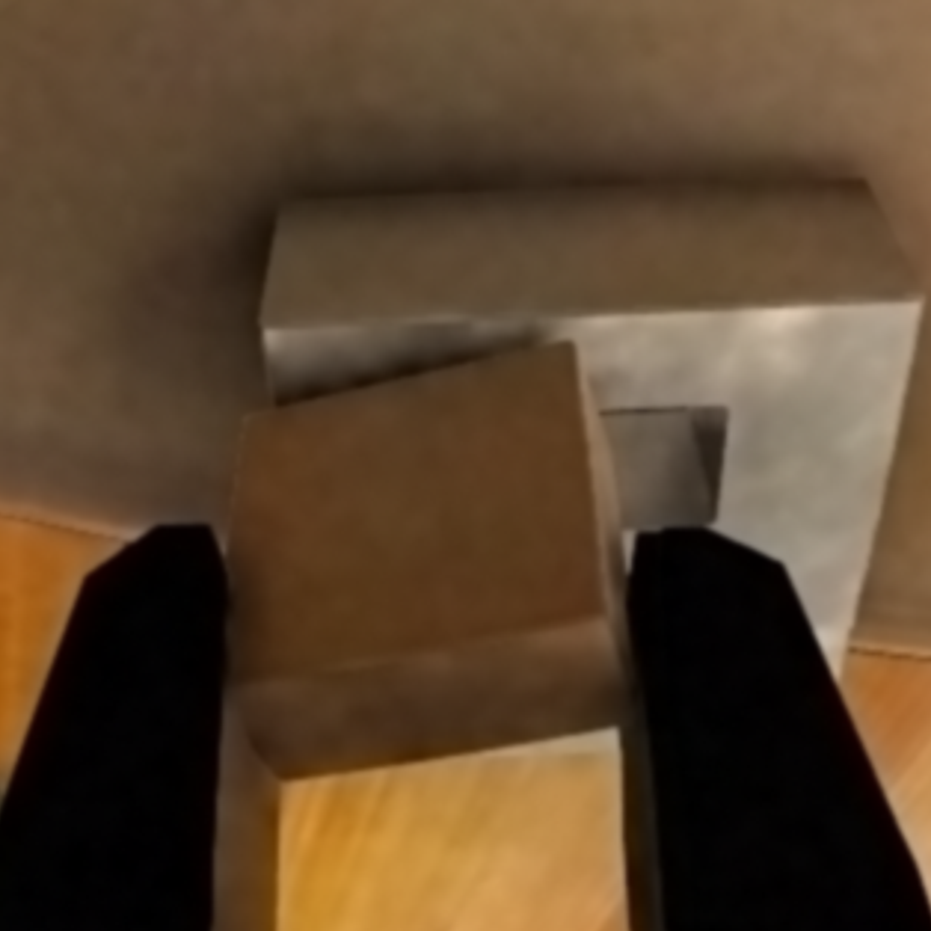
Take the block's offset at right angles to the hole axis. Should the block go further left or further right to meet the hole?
right

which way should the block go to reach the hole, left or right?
right

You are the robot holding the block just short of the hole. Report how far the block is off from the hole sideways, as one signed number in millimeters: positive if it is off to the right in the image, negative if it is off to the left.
-11.4 mm

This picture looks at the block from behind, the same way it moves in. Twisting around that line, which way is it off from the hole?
Counterclockwise.

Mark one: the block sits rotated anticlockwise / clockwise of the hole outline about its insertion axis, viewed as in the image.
anticlockwise

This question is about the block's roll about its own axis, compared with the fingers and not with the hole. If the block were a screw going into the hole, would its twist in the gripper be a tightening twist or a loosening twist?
It would be a loosening twist of 15 degrees.

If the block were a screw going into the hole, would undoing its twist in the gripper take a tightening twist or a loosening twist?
It would take a tightening twist of 15 degrees.

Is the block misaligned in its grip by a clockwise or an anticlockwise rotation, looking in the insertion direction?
Anticlockwise

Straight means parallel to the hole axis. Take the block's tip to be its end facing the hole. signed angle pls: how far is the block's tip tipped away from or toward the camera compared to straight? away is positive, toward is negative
-4°

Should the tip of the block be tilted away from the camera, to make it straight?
Yes

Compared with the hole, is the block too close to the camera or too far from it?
Too close
